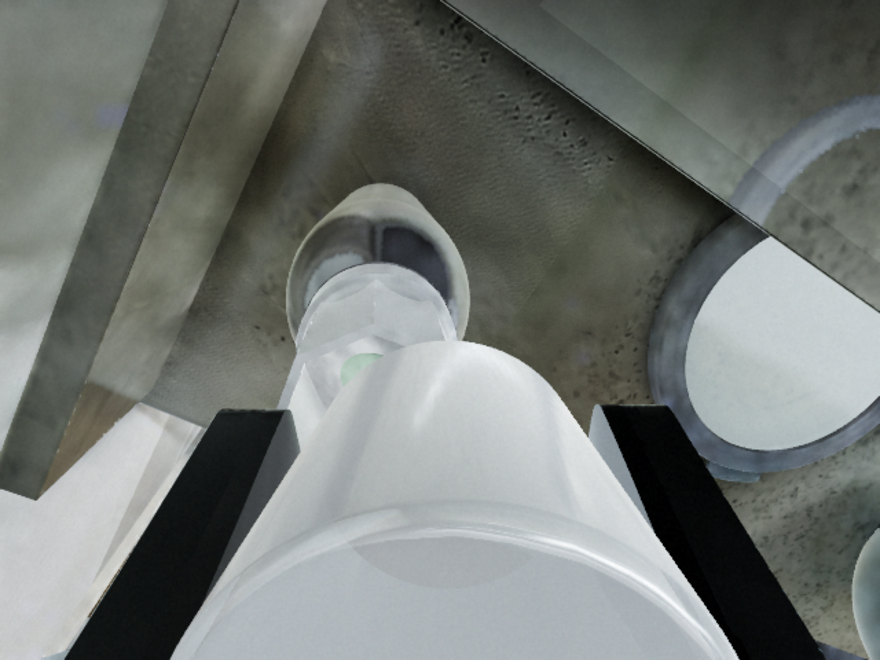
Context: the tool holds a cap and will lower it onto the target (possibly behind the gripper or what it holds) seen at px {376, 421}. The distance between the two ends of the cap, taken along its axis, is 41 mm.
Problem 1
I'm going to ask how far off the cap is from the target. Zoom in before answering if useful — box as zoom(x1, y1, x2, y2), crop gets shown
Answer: zoom(100, 120, 640, 660)
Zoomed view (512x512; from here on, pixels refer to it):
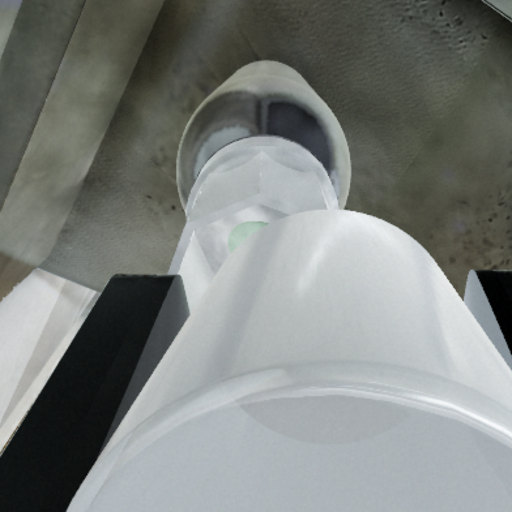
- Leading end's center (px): [329, 334]
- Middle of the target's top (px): [262, 286]
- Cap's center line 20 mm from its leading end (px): [330, 423]
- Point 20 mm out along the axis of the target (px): [259, 370]
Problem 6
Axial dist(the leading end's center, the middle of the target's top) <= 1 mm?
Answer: No
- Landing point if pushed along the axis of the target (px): [322, 298]
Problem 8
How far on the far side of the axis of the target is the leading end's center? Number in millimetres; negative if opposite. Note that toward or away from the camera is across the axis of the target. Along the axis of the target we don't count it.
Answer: 3.3
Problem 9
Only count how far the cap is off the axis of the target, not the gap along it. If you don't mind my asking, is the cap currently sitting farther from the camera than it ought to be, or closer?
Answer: farther
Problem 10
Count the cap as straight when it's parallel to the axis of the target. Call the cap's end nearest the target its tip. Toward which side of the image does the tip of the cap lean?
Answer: Right
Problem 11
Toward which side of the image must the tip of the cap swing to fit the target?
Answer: Left
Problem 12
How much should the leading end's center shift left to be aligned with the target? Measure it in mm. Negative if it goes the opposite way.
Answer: 9.2
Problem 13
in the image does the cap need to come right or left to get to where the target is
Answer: left
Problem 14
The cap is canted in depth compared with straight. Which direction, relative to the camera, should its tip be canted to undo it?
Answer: Toward the camera
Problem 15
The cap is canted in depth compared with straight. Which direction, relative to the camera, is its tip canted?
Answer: Away from the camera
